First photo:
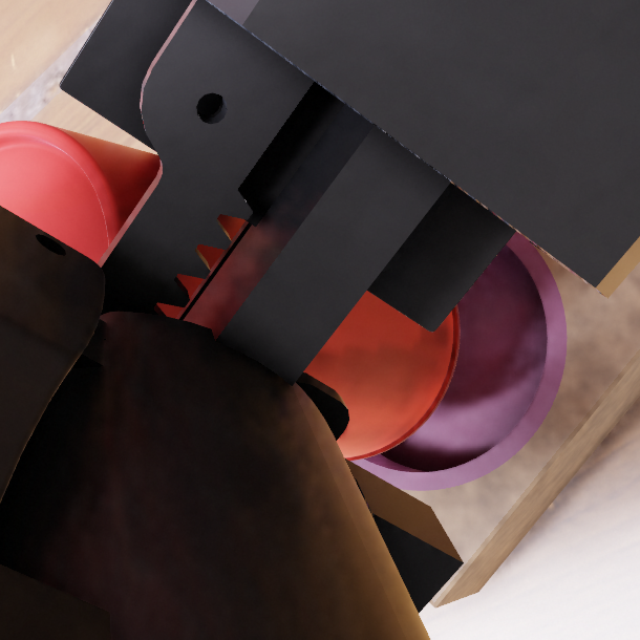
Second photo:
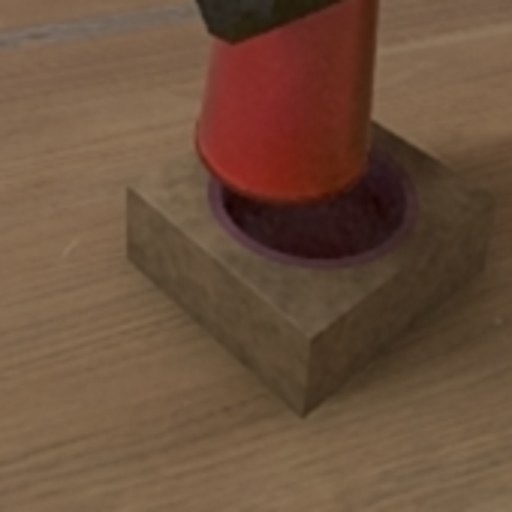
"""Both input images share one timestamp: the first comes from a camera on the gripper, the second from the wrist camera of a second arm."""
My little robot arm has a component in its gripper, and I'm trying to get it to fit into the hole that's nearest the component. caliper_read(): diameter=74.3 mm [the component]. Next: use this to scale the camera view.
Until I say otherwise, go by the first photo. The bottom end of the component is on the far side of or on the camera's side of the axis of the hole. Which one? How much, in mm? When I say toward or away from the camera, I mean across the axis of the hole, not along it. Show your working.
The first photo: leading end at [336, 333], hole at [413, 340]
The second photo: leading end at [282, 142], hole at [313, 191]
Let g be the gap along the axis, d the offset away from the first photo's camera, and s the offset downward in the first photo
s ≈ 4.8 mm
In the first photo it looks 21.9 mm out along the axis: 0.38 g + 0.93 d - 0.02 s = 21.9
In the second photo it looks 18.7 mm out along the axis: 0.77 g + 0.22 d - 0.6 s = 18.7
Solving: g = 24.1 mm, d = 13.8 mm
Answer: Far side, 13.8 mm
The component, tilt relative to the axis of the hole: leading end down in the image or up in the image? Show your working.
Leading end at [336, 333]
10 mm back along its center line: [322, 330]
If it were straight, that would be at [320, 328]
The difference has a component of 1.6 px down in the image
At about 3.5 px/mm, that's 1.6 / 3.5 = 0.5 mm
Its back end leans asin(0.5 / 10) = 3° that way, so its leading end points up in the image
Answer: Up
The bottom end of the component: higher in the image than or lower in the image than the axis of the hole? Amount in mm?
Lower, 4.8 mm
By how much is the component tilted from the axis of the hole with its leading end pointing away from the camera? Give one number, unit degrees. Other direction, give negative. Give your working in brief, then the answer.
Leading end at [336, 333]
10 mm back along its center line: [322, 330]
If it were straight, that would be at [320, 328]
The difference has a component of 1.7 px towards the camera
At about 3.11 px/mm, that's 1.7 / 3.11 = 0.5 mm
Its back end leans asin(0.5 / 10) = 3° that way, so its leading end points away from the camera
Answer: 3
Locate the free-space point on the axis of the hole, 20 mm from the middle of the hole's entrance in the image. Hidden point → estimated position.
[388, 332]
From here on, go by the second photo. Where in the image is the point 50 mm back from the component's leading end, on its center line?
[294, 45]
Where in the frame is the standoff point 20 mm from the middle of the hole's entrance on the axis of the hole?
[316, 154]
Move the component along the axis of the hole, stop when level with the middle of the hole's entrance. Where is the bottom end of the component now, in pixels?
[279, 187]
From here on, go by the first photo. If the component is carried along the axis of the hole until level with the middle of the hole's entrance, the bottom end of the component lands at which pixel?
[369, 343]
